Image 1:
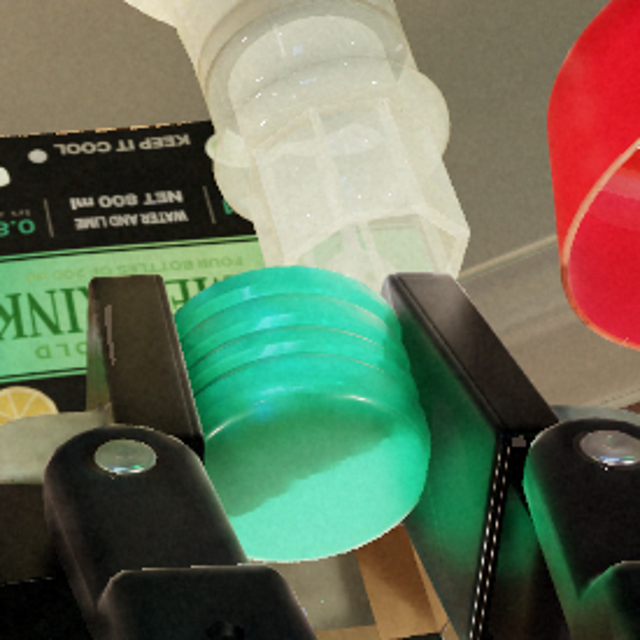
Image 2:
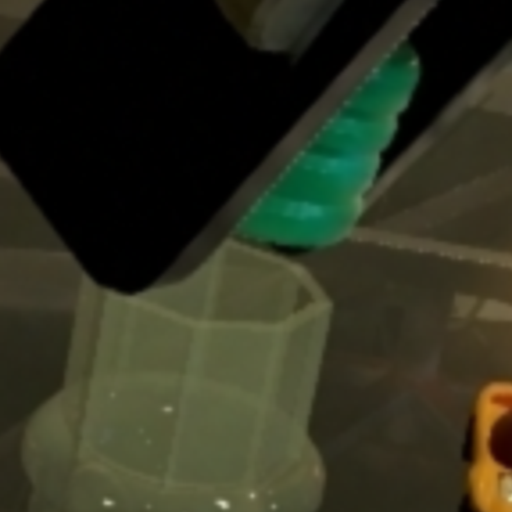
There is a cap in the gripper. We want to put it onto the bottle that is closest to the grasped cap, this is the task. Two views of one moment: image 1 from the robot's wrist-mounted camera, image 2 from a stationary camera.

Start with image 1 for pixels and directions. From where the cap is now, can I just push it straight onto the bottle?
Not yet. Tilt the cap's rear end 3° right and 11° to the far side, pivoting on its leading end. Move the cap 11.7 mm right and 3.3 mm to the near side. Then push it straight on.
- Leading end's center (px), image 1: (275, 353)
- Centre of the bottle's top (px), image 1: (372, 268)
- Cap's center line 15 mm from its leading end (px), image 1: (297, 465)
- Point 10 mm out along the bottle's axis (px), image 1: (399, 349)
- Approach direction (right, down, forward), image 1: [-0.15, -0.78, 0.61]
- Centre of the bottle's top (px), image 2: (210, 278)
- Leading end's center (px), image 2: (213, 179)
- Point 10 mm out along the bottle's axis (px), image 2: (233, 163)
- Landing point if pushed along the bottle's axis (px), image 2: (204, 226)
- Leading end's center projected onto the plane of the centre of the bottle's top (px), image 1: (266, 319)
